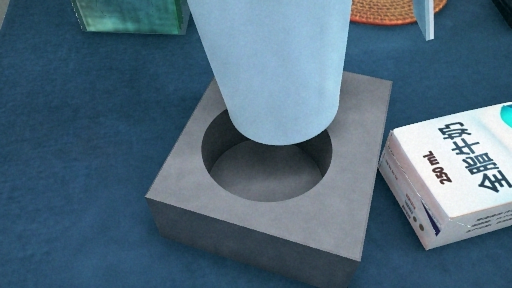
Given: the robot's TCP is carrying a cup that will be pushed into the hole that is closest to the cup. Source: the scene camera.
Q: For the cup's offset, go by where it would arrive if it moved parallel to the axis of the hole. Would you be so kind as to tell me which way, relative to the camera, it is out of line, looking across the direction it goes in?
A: Away from the camera
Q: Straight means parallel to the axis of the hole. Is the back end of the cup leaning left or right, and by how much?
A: Left, 7.5°
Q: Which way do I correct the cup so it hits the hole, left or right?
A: left
